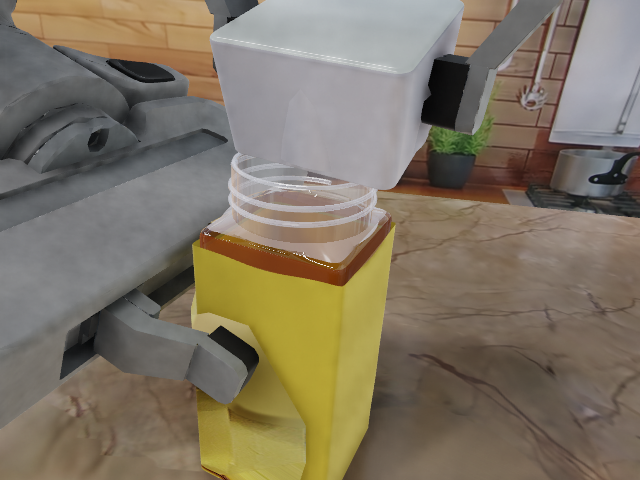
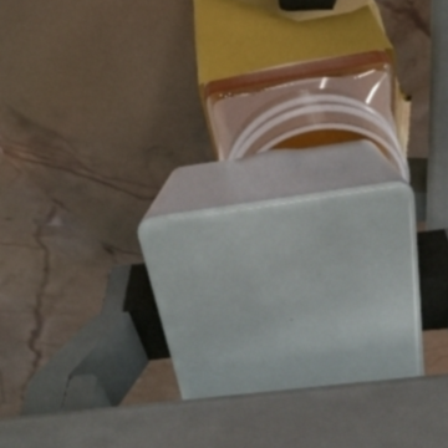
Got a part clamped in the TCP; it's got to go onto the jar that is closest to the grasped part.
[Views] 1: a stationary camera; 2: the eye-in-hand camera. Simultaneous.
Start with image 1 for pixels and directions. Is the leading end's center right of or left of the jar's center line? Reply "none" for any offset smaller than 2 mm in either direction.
Right
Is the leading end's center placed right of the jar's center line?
Yes
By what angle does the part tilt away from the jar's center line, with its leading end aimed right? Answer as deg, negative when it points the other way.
4
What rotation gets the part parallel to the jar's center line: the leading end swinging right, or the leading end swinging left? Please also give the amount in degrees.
4 deg left
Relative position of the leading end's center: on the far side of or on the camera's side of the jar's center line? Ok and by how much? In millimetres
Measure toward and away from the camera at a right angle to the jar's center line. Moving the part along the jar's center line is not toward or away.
2.1 mm to the camera's side
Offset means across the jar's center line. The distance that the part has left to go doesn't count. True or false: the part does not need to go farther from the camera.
False
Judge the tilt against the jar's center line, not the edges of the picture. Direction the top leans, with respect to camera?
Toward the camera.
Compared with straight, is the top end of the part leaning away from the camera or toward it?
Toward
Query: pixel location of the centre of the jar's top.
x=304, y=161
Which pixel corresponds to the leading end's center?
x=342, y=128
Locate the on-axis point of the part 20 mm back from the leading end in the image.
x=343, y=68
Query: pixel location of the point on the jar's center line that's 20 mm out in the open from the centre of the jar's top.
x=307, y=100
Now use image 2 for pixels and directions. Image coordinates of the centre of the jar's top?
x=320, y=202
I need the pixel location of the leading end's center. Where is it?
x=285, y=247
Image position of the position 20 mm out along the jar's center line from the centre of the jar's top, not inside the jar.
x=334, y=252
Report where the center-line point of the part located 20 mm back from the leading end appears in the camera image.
x=288, y=285
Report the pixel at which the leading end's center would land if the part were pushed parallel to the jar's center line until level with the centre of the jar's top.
x=280, y=217
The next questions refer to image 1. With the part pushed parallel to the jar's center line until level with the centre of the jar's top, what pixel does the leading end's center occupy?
x=339, y=165
